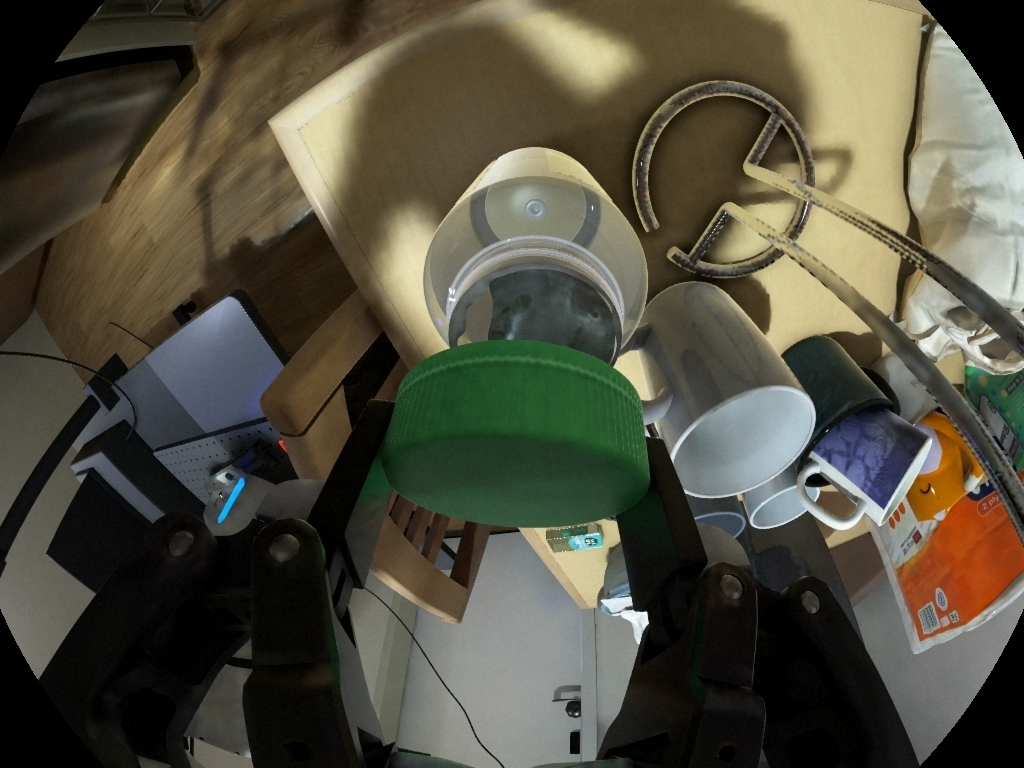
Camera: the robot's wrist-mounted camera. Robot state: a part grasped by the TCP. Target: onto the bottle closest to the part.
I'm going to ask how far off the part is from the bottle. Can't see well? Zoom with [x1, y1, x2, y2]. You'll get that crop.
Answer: [310, 130, 700, 520]
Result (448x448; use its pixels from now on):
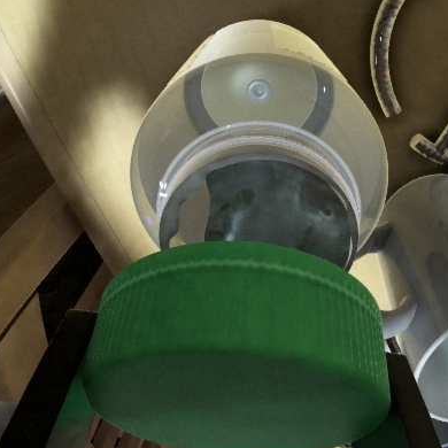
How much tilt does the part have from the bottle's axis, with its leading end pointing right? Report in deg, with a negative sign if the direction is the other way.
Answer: +1
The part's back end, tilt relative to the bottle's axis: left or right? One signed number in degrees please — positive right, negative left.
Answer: -1
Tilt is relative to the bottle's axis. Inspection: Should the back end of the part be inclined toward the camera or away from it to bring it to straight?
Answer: The back end should be inclined 14° toward the camera.
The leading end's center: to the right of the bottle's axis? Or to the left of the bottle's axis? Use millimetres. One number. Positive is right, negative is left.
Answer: -3
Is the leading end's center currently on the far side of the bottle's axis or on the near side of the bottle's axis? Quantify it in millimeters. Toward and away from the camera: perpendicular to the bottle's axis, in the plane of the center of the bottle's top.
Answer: far side, 7 mm
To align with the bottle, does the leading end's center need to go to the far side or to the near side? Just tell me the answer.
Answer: near side
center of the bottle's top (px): (258, 245)
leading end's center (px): (239, 334)
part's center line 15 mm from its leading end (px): (235, 401)
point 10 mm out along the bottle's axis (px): (258, 270)
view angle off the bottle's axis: 34°
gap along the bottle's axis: 23 mm
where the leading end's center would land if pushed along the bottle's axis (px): (243, 267)
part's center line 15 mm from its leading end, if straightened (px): (236, 392)
